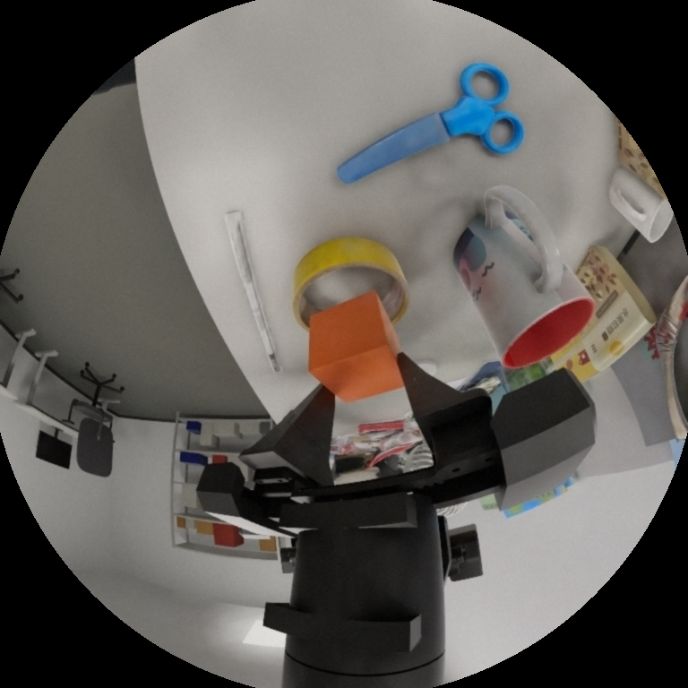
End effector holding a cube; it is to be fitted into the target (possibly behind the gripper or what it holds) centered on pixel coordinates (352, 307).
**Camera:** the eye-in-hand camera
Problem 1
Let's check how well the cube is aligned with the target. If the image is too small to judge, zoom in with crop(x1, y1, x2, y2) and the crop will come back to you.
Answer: crop(270, 200, 480, 410)
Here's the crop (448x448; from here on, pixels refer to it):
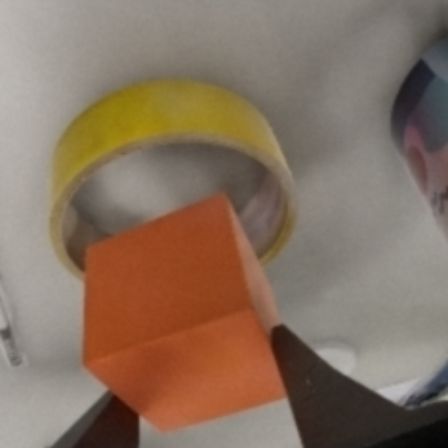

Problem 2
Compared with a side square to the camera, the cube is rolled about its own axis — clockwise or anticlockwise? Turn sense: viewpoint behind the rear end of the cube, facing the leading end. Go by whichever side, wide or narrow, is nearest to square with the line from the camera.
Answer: Anticlockwise

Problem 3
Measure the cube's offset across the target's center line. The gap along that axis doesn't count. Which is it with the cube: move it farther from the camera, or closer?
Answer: Move it closer to the camera, 9.5 mm.

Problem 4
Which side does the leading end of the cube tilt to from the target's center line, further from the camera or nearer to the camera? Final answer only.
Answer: Further

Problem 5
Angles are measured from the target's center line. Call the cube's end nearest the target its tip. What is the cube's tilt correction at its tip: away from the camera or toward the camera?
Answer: The tip needs 5.8° toward the camera.

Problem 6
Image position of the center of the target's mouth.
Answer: [176, 229]

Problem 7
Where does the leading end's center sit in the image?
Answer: [183, 267]

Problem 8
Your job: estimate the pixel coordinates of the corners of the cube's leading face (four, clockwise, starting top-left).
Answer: [84, 246], [224, 189], [270, 286], [152, 327]

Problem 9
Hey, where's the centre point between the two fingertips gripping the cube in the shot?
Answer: [206, 360]

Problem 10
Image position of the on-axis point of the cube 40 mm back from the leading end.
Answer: [196, 362]

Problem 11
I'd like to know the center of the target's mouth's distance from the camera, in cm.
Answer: 18.4 cm

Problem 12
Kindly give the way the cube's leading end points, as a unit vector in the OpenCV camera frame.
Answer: [-0.07, -0.77, 0.63]

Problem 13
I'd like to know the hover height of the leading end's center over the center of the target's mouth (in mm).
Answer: 9.8 mm

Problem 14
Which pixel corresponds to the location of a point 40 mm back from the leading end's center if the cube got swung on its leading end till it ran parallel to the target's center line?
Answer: [200, 368]

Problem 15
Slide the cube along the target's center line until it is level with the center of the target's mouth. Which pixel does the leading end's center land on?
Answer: [180, 246]
